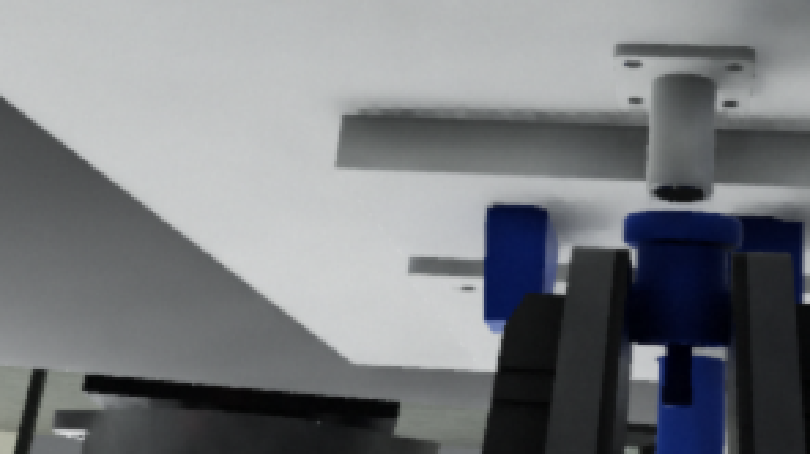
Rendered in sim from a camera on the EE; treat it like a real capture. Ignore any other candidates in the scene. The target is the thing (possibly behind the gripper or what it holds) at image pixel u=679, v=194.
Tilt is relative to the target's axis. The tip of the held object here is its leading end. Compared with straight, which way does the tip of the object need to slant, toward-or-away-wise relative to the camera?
Away from the camera
